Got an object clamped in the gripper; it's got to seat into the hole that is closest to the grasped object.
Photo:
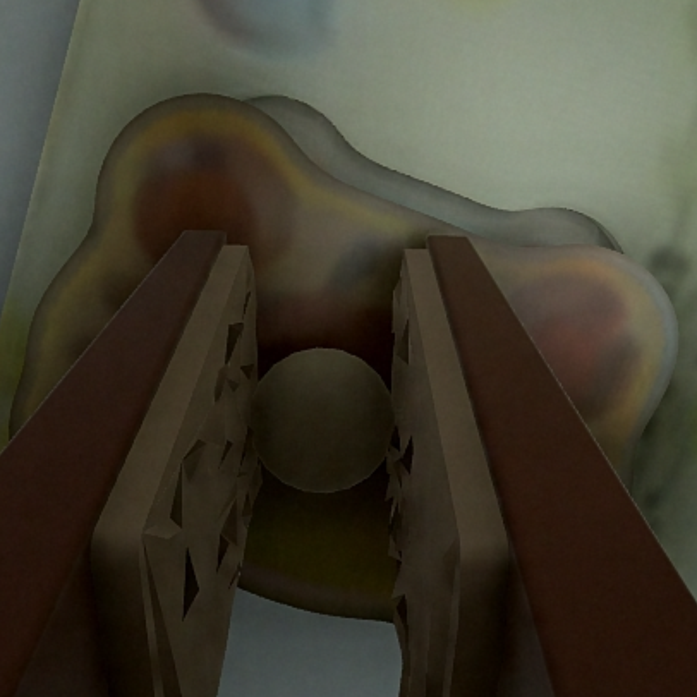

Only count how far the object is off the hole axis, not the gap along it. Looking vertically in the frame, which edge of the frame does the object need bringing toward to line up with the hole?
The top edge
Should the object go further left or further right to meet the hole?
right
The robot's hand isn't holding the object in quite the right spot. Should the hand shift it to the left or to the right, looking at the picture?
It should shift it to the right.
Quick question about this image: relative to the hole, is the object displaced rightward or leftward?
It's displaced leftward.
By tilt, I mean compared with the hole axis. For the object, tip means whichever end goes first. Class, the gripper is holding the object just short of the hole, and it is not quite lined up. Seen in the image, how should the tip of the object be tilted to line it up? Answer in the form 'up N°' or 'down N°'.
up 8°
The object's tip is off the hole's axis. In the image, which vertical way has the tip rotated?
Down
